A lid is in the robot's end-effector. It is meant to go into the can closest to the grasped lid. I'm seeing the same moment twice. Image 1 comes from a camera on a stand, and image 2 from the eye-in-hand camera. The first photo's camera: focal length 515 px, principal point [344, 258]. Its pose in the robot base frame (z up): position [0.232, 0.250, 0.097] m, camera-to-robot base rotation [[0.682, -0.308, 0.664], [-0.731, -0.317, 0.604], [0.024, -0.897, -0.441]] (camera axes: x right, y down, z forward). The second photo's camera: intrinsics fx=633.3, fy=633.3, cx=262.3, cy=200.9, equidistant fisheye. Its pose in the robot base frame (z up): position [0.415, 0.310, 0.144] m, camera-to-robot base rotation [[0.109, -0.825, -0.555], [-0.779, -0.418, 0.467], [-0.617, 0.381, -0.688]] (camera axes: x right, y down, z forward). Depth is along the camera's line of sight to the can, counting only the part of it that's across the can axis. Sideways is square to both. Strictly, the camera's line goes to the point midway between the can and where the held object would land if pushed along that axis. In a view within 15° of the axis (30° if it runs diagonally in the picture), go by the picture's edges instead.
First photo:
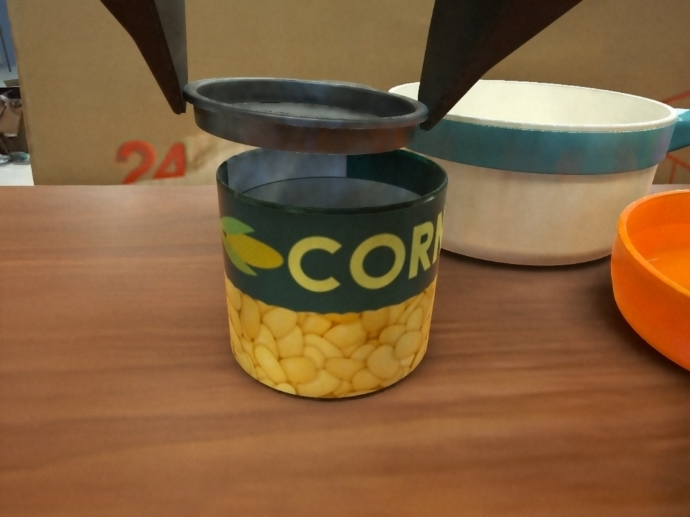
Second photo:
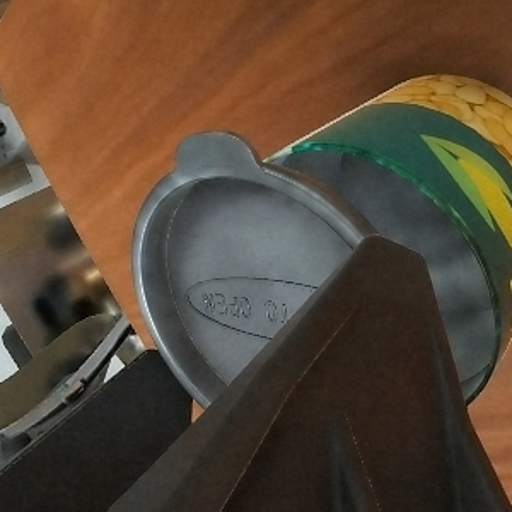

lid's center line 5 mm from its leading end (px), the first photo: [308, 108]
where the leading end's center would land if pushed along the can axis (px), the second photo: [311, 283]
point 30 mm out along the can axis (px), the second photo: [254, 384]
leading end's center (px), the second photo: [281, 308]
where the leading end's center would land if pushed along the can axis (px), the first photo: [307, 163]
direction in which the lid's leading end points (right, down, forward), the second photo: [0.58, -0.35, 0.74]
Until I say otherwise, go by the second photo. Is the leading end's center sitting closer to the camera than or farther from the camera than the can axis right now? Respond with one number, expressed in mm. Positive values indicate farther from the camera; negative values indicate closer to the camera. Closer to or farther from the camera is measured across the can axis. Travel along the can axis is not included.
5.2
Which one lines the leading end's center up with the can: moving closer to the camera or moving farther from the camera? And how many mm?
closer, 5.2 mm
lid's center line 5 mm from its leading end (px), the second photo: [266, 321]
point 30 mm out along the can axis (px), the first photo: [334, 53]
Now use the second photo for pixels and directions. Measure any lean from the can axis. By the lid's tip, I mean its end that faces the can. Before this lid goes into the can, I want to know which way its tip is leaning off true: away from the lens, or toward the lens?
Away from the lens
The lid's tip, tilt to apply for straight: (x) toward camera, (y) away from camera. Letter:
x
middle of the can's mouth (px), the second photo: [348, 298]
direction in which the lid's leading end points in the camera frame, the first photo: [-0.09, 0.90, 0.43]
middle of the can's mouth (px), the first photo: [332, 168]
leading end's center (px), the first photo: [306, 126]
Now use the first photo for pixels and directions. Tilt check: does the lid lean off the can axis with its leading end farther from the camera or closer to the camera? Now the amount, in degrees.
closer, 1°
